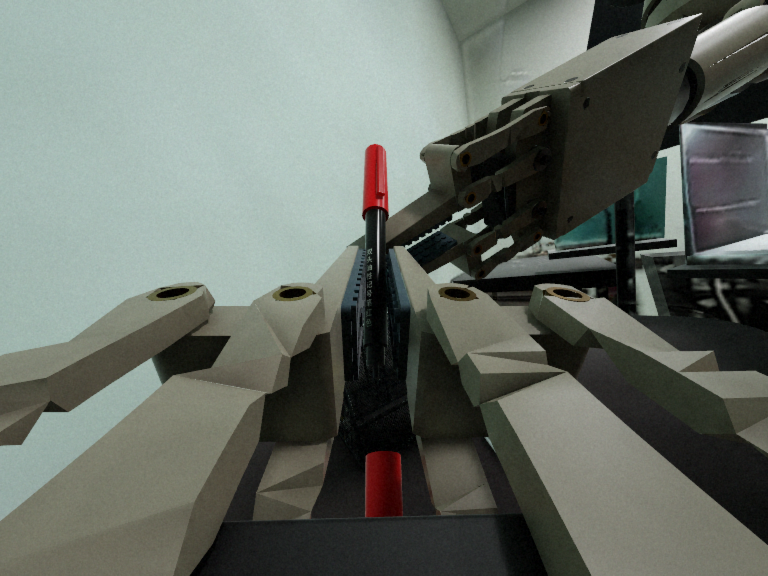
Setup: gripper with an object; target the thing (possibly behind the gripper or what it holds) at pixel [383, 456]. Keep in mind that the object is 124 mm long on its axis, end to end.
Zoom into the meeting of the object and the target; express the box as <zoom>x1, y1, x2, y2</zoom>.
<zoom>270, 320, 460, 510</zoom>
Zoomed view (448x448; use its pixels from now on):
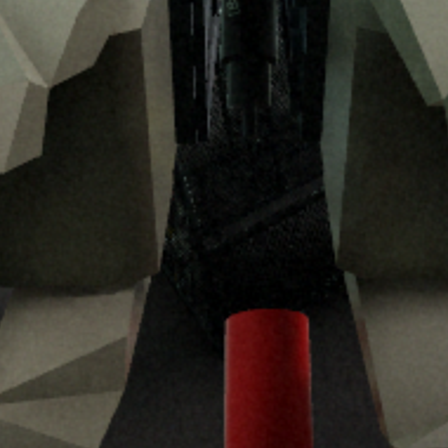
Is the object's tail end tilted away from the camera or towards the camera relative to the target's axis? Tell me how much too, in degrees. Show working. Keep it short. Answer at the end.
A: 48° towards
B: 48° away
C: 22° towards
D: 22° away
Leading end at (249, 139)
20 mm back along its center line: (249, 10)
If it were straight, that would be at (249, 32)
The difference has a component of 28.4 px towards the camera
At about 3.8 px/mm, that's 28.4 / 3.8 = 7.5 mm
Its tail end leans asin(7.5 / 20) = 22° that way, so its leading end points away from the camera
Answer: C
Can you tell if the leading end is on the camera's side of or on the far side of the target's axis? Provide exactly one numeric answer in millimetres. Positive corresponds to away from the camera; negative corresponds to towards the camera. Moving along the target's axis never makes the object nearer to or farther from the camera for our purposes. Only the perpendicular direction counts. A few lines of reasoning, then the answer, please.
Leading end at (249, 139), target at (266, 321)
Gap along the axis ≈ 23.7 mm
Pushed straight in, it lands at (248, 327)
Its miss has a component of 5.0 px away from the camera
Scale that way ≈ 2.58 px/mm
Offset = 5.0 / 2.58 = 1.9 mm
Answer: 1.9
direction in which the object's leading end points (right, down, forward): [0.02, 0.89, -0.46]
